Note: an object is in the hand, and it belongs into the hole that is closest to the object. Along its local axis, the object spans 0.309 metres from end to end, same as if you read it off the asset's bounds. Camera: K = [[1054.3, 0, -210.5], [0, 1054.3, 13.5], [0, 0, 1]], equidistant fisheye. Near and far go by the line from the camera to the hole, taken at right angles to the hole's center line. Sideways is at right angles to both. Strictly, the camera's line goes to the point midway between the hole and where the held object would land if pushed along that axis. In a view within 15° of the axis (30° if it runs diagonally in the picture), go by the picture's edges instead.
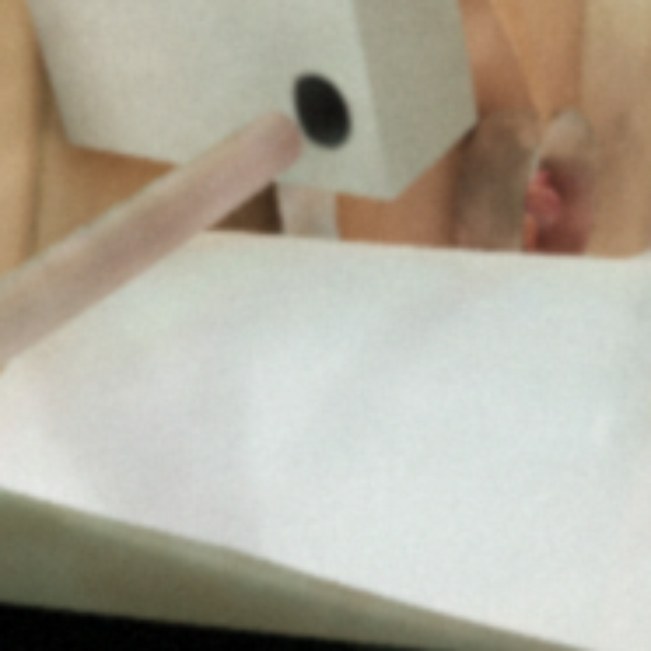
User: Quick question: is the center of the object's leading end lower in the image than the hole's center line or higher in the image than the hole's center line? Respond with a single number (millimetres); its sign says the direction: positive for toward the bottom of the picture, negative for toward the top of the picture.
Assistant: -0.6
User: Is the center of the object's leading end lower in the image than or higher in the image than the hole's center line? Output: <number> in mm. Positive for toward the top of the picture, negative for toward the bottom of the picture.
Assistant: 0.6
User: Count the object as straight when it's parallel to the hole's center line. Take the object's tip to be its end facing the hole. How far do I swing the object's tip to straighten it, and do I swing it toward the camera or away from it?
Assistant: 6°, away from the camera
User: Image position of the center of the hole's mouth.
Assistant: (320, 111)
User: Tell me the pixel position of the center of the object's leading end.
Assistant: (288, 131)
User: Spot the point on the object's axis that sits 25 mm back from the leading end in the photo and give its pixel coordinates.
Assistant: (193, 199)
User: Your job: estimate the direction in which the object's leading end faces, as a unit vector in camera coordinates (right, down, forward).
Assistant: [0.87, -0.42, 0.27]
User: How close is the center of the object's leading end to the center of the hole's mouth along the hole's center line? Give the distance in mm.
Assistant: 9.8 mm
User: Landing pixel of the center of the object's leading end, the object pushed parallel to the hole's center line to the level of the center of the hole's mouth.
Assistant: (318, 108)
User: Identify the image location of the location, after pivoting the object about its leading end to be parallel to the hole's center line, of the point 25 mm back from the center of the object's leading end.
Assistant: (199, 193)
